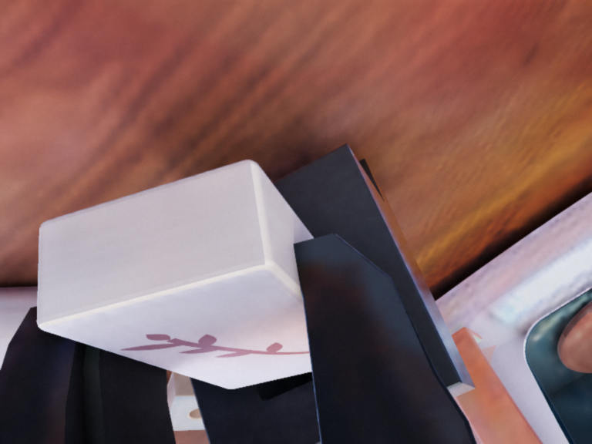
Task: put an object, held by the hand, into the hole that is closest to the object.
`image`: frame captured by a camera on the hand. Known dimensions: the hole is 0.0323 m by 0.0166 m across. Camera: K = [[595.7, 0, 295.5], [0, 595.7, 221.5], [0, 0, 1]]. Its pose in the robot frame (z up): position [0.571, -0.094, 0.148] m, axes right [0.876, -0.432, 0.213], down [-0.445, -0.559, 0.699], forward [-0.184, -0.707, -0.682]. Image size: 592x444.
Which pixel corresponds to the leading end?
[292, 340]
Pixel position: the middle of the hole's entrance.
[312, 338]
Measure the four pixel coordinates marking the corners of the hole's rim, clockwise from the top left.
[238, 333], [363, 273], [394, 343], [262, 402]
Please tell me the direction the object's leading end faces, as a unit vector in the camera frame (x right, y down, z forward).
[0.29, 0.37, 0.88]
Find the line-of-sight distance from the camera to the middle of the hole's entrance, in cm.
13.5 cm
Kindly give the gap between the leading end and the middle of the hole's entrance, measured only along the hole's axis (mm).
10 mm
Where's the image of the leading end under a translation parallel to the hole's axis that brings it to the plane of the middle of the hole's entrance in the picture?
[307, 345]
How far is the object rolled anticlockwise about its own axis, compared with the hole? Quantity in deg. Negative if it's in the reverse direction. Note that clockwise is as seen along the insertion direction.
-11
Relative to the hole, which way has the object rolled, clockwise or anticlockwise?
Clockwise
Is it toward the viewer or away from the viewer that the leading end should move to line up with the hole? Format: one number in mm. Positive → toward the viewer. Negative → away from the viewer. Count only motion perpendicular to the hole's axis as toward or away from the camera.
1
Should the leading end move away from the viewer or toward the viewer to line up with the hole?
Toward
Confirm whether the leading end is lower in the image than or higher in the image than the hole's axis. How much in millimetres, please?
Lower, 2 mm
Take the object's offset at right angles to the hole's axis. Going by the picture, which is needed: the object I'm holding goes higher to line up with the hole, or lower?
higher
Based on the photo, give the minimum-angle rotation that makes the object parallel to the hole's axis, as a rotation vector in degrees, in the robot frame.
[4, -2, 4]
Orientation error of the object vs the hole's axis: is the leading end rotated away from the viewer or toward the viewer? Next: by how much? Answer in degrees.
Away, 1°
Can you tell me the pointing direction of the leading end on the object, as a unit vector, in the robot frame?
[-0.07, -0.96, -0.28]
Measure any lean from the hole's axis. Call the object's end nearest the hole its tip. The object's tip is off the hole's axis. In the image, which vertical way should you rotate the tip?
Up
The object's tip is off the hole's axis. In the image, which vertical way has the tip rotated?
Down
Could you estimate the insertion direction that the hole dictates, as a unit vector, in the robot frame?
[0.00, -0.93, -0.36]
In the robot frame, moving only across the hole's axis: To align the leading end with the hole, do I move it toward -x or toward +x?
+x
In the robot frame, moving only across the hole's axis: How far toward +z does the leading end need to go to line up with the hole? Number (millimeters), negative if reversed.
-1
